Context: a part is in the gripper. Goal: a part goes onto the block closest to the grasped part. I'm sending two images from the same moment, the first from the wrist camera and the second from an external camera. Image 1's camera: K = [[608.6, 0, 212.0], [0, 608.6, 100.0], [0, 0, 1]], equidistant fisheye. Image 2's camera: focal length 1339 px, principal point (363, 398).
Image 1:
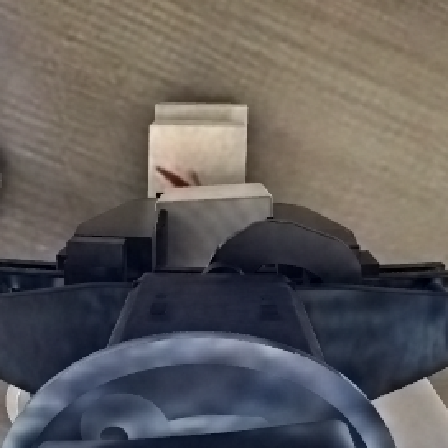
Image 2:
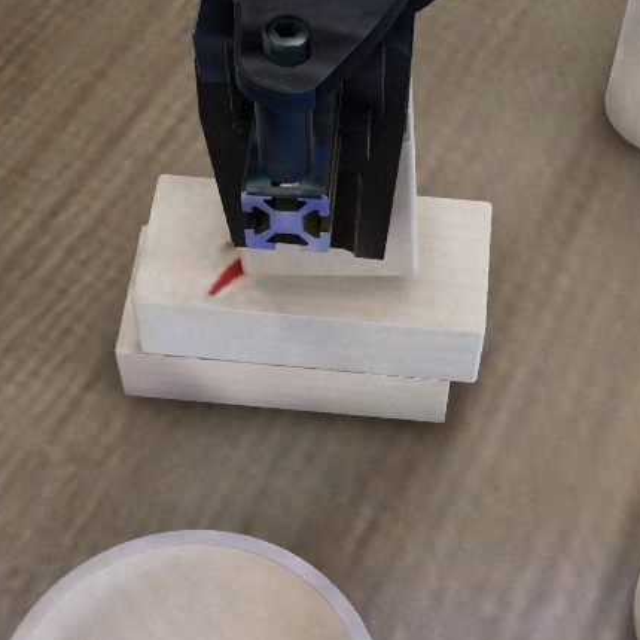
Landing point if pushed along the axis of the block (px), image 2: (331, 225)
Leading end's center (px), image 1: (213, 234)
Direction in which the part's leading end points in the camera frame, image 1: [0.01, 0.04, 1.00]
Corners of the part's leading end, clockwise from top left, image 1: (163, 184), (261, 182), (262, 282), (166, 284)
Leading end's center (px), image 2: (331, 212)
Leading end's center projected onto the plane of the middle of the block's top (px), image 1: (213, 231)
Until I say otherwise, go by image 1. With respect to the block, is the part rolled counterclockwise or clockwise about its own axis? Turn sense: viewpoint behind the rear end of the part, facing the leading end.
Counterclockwise
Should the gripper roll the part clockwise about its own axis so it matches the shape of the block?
Yes
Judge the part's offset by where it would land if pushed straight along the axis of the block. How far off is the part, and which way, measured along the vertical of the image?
2.3 mm toward the bottom
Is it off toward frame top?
No
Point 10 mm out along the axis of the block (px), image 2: (315, 210)
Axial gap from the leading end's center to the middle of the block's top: 3.5 mm
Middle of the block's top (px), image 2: (316, 249)
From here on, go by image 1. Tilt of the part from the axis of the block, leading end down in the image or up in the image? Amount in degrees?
Down, 5°
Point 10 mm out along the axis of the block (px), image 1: (193, 232)
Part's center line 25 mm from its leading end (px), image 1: (212, 252)
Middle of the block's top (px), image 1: (195, 224)
